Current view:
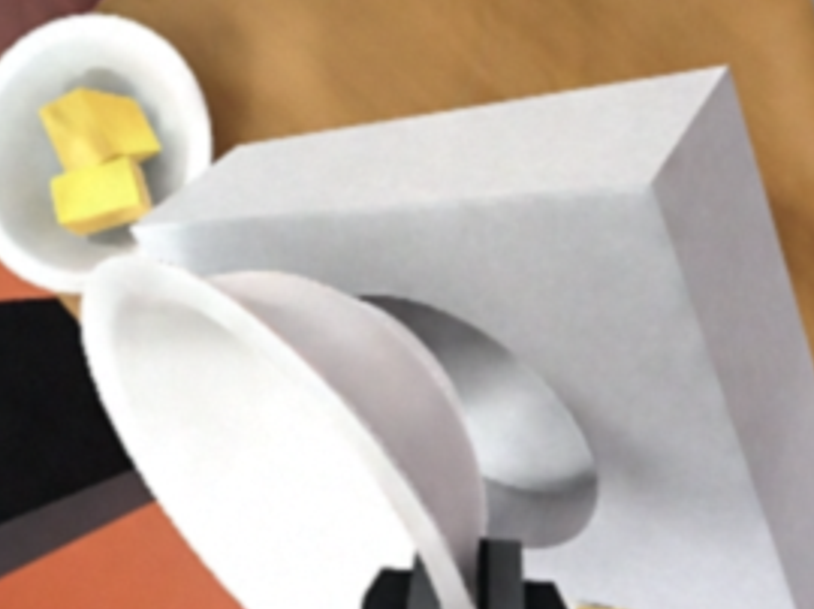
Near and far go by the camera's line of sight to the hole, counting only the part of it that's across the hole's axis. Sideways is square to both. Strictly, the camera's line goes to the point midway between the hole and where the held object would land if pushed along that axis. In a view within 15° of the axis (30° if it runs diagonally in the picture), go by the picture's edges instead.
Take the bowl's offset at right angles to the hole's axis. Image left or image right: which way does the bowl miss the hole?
Image left
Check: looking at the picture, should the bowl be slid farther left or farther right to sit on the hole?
Farther right
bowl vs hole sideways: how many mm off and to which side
14.2 mm, left
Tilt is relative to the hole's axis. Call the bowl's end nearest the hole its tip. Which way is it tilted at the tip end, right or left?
right
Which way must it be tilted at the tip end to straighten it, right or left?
left
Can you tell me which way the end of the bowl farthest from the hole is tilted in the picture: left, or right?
Left
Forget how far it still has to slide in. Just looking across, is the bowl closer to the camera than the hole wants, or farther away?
closer
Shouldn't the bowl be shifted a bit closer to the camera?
No
